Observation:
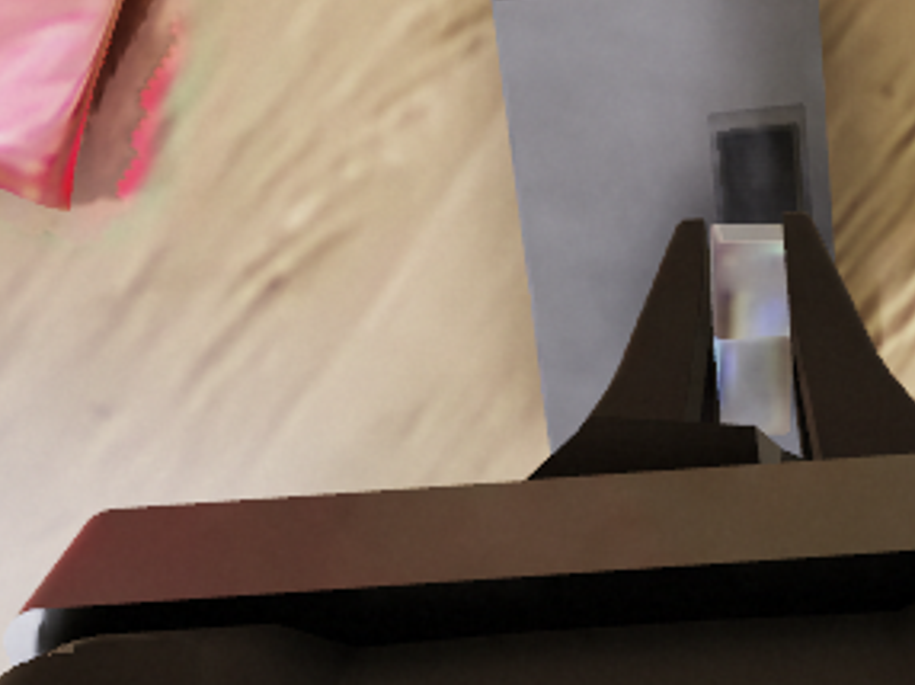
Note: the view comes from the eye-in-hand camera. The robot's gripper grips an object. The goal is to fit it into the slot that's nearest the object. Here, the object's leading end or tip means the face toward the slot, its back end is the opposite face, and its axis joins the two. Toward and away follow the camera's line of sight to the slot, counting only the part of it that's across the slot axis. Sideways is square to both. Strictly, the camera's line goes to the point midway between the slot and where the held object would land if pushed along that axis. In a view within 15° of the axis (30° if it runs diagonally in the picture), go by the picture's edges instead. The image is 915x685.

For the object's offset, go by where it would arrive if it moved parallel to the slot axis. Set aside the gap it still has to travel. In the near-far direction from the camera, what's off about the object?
It's too far from the camera.

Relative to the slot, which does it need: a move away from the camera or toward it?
toward

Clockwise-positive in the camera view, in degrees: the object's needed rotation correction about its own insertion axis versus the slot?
-6°

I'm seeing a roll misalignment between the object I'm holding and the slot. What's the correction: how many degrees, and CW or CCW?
6° CCW

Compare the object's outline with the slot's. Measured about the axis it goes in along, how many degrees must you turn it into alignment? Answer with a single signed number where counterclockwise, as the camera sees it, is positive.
+6 degrees

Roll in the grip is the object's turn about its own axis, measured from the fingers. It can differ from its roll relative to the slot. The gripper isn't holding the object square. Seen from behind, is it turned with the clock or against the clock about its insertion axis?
It's turned with the clock.

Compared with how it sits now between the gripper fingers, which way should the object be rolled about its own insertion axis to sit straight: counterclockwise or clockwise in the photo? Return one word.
counterclockwise

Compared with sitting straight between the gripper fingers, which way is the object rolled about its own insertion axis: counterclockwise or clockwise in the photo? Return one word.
clockwise

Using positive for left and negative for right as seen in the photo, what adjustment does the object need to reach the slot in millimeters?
-7.5 mm
